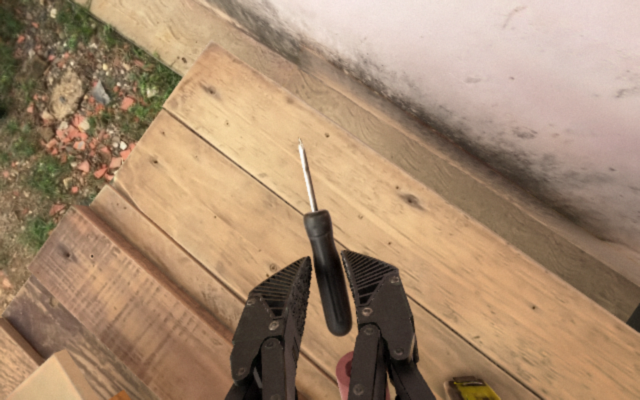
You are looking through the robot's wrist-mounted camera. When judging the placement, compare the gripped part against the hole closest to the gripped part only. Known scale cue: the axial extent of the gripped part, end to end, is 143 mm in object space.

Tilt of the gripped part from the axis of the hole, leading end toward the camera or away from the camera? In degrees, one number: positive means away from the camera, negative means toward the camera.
-9.3
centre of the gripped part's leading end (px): (341,334)
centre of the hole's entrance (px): (359,367)
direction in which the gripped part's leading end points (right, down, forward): [0.20, 0.98, 0.07]
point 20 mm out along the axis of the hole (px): (354,344)
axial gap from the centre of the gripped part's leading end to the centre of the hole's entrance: 30.1 mm
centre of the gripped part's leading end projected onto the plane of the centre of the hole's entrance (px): (349,368)
